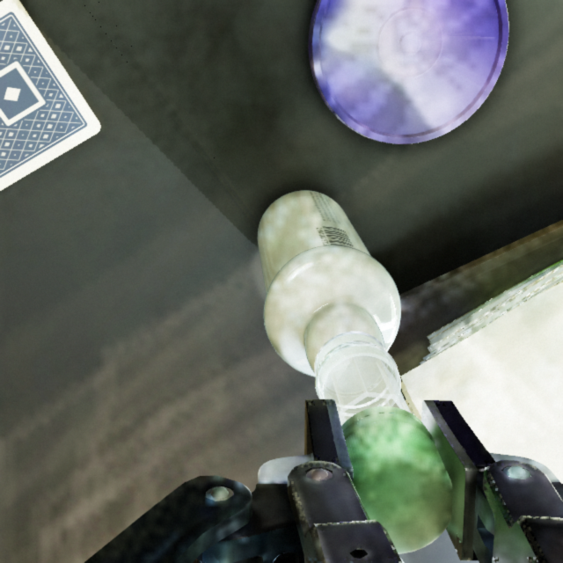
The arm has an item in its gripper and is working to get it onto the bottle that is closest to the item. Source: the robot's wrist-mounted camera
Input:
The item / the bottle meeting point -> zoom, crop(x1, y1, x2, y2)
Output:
crop(290, 330, 520, 560)
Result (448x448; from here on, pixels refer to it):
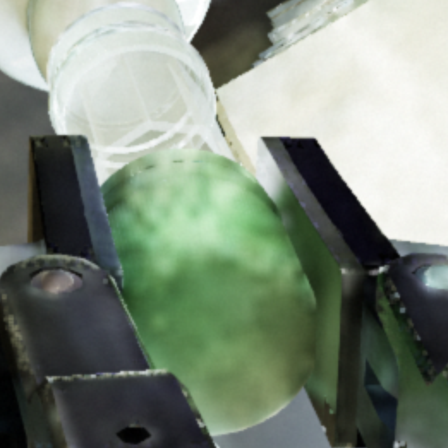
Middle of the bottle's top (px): (161, 184)
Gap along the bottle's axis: 10.9 mm
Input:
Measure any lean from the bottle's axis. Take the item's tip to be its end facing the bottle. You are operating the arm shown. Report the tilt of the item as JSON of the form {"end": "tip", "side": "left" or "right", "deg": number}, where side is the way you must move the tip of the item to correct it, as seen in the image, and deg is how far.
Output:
{"end": "tip", "side": "left", "deg": 2}
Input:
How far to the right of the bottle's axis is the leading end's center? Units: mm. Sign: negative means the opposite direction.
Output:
-0.3
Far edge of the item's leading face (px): (206, 314)
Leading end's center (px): (177, 235)
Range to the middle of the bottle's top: 18.0 cm
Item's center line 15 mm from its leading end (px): (199, 305)
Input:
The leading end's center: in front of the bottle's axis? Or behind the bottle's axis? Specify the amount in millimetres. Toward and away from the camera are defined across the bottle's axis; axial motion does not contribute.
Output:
Behind, 0.1 mm
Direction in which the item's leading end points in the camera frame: [-0.02, -0.30, 0.95]
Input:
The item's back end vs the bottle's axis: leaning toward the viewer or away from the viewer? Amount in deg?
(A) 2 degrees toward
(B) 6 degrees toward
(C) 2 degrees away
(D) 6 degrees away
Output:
B
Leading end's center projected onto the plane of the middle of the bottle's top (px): (159, 185)
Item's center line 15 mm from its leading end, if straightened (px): (206, 314)
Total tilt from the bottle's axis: 6 degrees
